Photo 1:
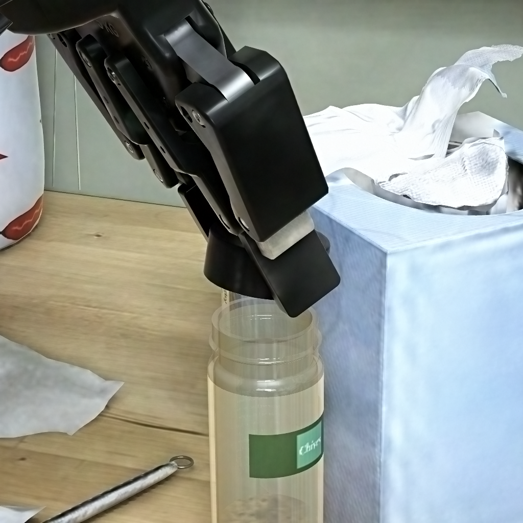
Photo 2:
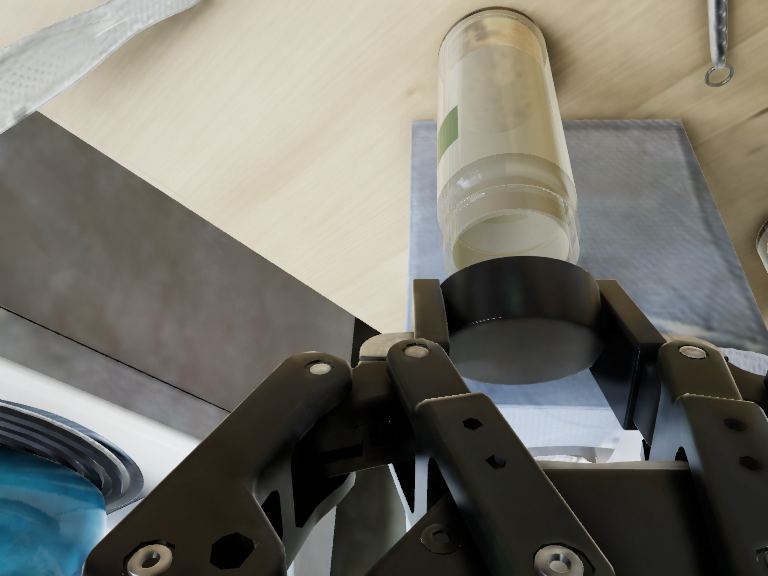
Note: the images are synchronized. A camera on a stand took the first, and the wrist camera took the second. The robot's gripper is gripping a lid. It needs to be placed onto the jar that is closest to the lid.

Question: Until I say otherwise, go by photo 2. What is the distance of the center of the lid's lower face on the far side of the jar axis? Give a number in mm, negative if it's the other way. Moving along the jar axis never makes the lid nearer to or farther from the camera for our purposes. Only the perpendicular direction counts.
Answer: 0.0

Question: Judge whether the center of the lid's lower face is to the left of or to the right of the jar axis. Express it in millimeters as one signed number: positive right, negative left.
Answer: 0.1

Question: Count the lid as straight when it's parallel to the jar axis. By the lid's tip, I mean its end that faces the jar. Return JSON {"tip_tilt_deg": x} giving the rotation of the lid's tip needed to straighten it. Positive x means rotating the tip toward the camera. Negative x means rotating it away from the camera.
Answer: {"tip_tilt_deg": -10}

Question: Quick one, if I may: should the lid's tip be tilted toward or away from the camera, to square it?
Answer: Away

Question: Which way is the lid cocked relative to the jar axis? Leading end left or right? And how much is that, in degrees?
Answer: right, 1°

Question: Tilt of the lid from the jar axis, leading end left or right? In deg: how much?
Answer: right, 1°
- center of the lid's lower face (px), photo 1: (264, 279)
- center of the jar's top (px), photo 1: (265, 318)
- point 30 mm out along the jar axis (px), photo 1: (263, 236)
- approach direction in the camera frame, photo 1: [0.01, 0.92, 0.40]
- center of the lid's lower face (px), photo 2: (514, 299)
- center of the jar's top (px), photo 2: (510, 257)
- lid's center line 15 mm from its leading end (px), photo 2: (519, 352)
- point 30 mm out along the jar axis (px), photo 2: (519, 348)
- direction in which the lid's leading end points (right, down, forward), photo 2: [0.04, -0.86, 0.51]
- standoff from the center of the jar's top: 14.5 mm
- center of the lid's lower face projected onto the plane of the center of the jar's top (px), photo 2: (510, 257)
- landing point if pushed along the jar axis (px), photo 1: (264, 318)
